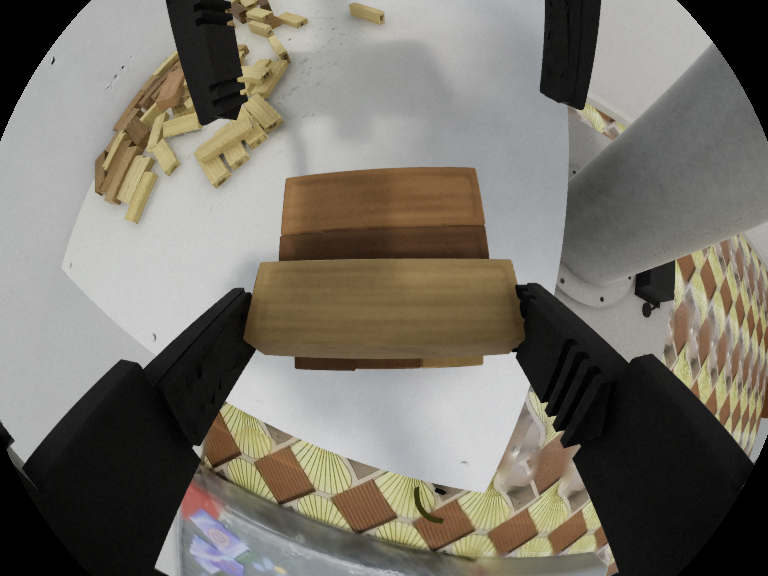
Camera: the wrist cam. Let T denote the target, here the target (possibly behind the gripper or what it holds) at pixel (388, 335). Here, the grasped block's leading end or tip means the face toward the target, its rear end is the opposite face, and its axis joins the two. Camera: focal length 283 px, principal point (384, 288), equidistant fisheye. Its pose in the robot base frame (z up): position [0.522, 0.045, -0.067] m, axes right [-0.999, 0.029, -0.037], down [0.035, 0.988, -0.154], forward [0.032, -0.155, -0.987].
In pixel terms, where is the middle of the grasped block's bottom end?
(385, 319)

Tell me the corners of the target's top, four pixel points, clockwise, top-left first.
(353, 302), (420, 300), (422, 368), (355, 370)

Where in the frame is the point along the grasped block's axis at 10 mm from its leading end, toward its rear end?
(384, 303)

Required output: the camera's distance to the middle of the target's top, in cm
9.5 cm

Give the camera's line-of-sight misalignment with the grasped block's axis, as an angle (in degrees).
22 degrees

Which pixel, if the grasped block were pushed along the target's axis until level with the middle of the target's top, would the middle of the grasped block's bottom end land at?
(387, 321)

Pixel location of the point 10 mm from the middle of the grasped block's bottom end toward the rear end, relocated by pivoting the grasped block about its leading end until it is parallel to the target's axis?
(384, 317)

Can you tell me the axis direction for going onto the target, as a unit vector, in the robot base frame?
[0.00, 0.00, -1.00]

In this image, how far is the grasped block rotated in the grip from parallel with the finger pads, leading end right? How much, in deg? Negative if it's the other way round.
0

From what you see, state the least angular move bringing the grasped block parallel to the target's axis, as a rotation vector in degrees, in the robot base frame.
[-20, 1, 0]

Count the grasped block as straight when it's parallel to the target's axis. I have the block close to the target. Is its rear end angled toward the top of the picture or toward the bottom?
Top

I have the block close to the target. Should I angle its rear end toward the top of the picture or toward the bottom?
Bottom

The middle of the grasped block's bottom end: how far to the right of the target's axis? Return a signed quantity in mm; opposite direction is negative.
-0.2

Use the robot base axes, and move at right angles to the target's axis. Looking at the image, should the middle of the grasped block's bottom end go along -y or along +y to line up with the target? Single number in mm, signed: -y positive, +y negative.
-4.5

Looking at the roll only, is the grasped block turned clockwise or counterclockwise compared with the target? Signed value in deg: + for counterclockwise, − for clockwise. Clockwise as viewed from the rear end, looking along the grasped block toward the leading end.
-1

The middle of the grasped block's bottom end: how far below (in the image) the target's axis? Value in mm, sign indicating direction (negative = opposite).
-4.5

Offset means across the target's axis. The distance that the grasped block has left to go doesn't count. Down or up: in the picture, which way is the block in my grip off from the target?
up
